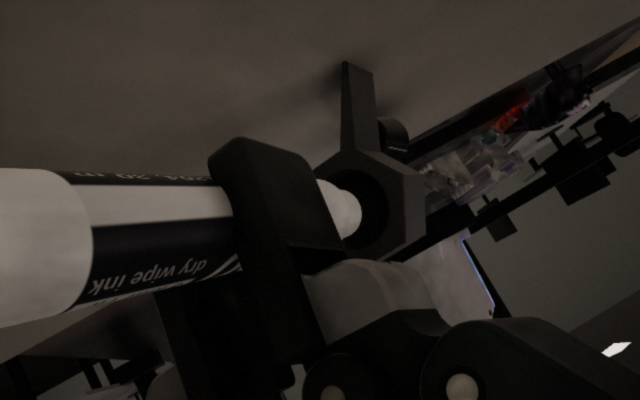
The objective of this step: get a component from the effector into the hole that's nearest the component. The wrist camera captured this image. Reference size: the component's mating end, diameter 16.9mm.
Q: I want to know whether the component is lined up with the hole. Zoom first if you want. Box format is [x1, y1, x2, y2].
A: [130, 40, 420, 330]
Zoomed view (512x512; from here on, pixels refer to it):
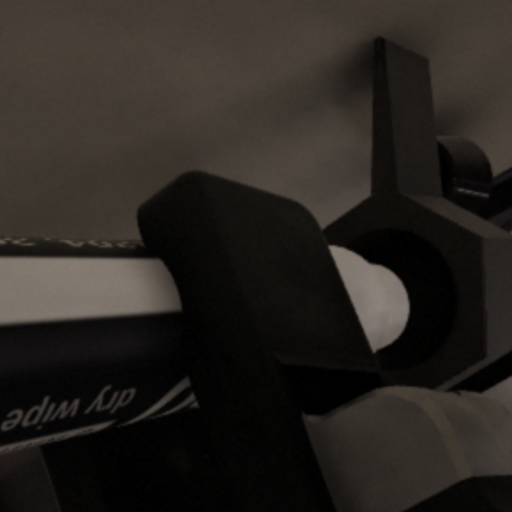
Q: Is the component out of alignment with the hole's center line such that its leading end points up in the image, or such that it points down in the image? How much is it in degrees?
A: 1 degree down
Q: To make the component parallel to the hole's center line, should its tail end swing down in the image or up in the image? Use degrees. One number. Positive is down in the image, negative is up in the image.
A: 1
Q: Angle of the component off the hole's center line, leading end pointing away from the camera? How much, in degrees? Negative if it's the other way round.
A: -3
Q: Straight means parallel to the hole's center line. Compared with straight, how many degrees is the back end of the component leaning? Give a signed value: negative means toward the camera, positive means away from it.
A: +3°
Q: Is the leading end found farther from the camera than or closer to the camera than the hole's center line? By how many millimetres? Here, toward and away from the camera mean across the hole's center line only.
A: 2.7 mm closer
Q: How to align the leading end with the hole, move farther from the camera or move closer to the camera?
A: farther
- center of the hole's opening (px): x=388, y=299
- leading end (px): x=369, y=306
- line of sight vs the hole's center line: 21 degrees
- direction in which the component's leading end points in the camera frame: [0.45, -0.02, 0.89]
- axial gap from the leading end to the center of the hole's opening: 14.9 mm
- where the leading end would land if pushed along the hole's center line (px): x=405, y=301
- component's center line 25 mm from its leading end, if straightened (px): x=292, y=318
